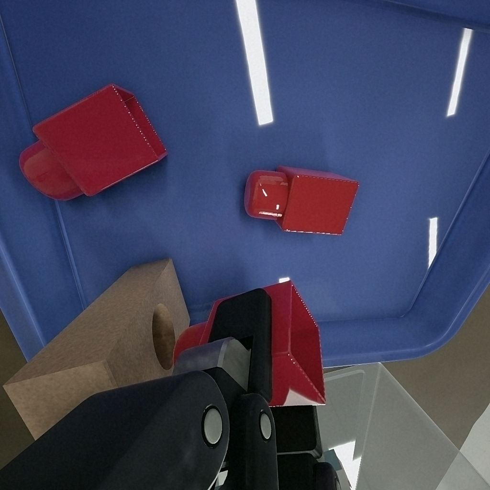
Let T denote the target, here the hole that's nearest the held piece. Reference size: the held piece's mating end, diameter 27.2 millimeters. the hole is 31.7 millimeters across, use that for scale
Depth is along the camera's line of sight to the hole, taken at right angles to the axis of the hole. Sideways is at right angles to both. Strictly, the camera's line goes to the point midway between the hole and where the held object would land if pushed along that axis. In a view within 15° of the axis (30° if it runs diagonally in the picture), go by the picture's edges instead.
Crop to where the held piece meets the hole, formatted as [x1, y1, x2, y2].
[110, 200, 400, 490]
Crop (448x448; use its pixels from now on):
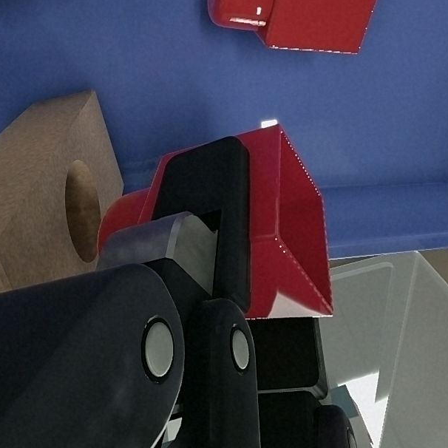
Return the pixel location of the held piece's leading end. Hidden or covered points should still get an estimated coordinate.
(123, 241)
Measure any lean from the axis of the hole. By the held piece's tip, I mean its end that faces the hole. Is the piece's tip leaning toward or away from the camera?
It's leaning away from the camera.
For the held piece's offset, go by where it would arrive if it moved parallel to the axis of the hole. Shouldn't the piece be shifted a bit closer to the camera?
No
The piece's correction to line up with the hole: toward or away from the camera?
Away
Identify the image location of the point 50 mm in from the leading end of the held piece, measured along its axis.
(277, 217)
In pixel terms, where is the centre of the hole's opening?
(84, 208)
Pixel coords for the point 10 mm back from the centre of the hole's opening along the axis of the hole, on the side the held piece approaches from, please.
(115, 201)
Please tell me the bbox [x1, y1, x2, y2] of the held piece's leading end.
[93, 201, 148, 287]
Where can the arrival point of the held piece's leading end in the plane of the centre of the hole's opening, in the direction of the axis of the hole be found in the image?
(83, 252)
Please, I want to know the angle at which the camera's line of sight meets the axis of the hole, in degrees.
71°
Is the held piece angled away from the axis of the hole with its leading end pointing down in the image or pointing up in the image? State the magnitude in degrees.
up, 2°
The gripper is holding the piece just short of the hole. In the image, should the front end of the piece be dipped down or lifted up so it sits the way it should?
down
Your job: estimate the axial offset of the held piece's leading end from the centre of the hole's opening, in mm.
12.0 mm
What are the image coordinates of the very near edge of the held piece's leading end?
(93, 250)
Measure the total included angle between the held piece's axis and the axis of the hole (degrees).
29°
